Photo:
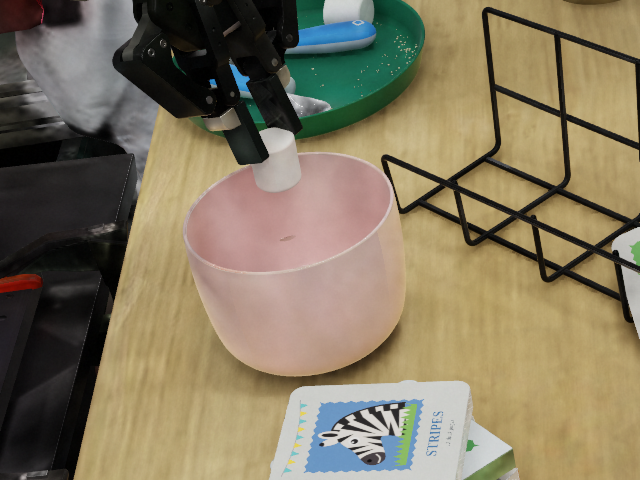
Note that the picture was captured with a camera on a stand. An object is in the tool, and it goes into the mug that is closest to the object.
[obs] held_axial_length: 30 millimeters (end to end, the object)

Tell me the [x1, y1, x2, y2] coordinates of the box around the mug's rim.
[188, 158, 391, 277]

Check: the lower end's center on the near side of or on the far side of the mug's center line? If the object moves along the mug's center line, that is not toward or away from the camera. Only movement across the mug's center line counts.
Far side

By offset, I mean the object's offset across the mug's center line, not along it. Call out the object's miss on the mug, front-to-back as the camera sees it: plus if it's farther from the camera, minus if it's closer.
+15 mm

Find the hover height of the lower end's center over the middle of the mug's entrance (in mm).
15 mm

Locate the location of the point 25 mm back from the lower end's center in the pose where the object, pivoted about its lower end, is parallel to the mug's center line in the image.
[270, 146]

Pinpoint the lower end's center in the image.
[278, 182]

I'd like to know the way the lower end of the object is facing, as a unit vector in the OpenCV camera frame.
[0.16, 0.83, 0.53]

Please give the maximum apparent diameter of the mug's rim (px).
208 px

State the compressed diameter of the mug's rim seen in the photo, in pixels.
112 px

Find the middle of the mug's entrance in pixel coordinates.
[289, 216]

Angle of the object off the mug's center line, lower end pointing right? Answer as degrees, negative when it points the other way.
-2

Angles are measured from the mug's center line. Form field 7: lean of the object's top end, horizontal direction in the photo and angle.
Right, 2°

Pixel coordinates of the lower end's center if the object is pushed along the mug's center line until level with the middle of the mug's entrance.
[283, 203]

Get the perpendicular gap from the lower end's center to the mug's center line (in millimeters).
15 mm
